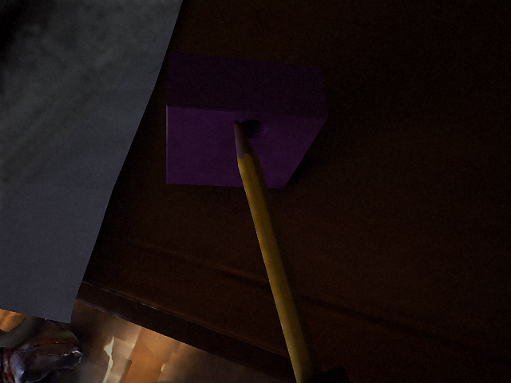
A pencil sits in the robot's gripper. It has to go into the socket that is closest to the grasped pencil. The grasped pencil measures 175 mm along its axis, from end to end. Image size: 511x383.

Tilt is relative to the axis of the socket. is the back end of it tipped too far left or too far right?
right
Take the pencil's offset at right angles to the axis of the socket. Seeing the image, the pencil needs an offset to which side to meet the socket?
The right
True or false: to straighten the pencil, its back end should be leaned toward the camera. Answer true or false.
false
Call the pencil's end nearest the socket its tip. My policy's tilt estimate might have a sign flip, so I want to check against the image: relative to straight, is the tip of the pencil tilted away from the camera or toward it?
The tip is tilted away from the camera.
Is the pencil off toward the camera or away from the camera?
toward the camera
